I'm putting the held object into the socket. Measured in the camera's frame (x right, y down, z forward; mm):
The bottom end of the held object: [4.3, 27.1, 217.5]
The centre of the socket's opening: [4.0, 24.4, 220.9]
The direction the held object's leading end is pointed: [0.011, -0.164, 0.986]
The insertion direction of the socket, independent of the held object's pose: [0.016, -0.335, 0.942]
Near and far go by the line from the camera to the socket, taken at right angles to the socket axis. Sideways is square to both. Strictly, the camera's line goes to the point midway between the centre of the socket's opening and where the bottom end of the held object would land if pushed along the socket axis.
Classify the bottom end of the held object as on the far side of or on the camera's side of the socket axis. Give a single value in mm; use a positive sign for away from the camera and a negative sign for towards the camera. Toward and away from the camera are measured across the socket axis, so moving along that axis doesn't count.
1.4

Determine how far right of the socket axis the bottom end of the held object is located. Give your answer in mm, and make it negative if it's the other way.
0.4

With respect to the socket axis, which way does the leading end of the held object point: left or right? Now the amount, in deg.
left, 0.4 degrees

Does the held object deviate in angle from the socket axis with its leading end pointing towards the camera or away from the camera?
away
